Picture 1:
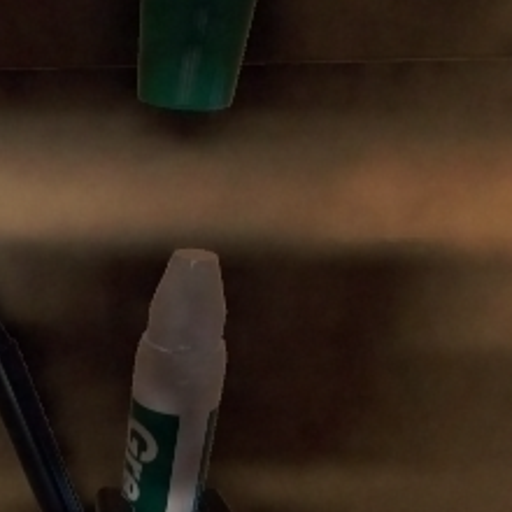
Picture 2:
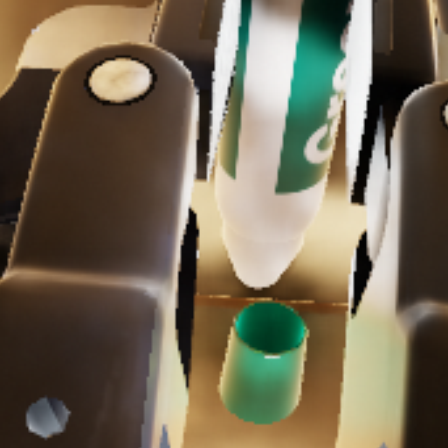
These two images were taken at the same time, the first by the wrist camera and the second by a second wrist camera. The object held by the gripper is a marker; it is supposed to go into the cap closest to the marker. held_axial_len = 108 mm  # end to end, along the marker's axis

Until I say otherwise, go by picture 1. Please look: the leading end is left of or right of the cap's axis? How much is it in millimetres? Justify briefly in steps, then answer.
Leading end at [195, 254], cap at [183, 100]
Gap along the axis ≈ 23.8 mm
Pushed straight in, it lands at [219, 111]
Its miss has a component of 37.2 px right
Scale that way ≈ 6.01 px/mm
Offset = 37.2 / 6.01 = 6.2 mm
=> right, 6.2 mm

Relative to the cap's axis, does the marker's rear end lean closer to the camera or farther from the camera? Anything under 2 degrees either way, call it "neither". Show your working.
Leading end at [195, 254]
50 mm back along its center line: [163, 483]
If it were straight, that would be at [159, 470]
The difference has a component of 13.6 px closer to the camera
At about 2.68 px/mm, that's 13.6 / 2.68 = 5.1 mm
Its rear end leans asin(5.1 / 50) = 6° that way, so its leading end points farther from the camera
=> closer

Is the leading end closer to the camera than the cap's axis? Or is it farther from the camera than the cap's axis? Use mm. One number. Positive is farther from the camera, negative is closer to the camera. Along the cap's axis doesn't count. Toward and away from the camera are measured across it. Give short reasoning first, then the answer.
Picture 1: leading end at [195, 254], cap at [183, 100]
Picture 2: leading end at [257, 270], cap at [270, 327]
Let g be the gap along the axis, d the offset away from picture 1's camera, and s the offset to the right in picture 1
s ≈ 6.2 mm
In picture 1 it looks 24.7 mm out along the axis: 0.99 g - 0.17 d = 24.7
In picture 2 it looks 9.9 mm out along the axis: 0.67 g + 0.71 d - 0.21 s = 9.9
Solving: g = 23.8 mm, d = -6.7 mm
=> -6.7
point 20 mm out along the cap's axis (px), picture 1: [167, 217]
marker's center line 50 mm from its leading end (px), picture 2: [289, 40]
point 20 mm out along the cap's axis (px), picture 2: [281, 259]
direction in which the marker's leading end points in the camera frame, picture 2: [-0.07, 0.61, 0.79]
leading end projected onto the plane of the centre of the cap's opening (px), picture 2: [246, 353]
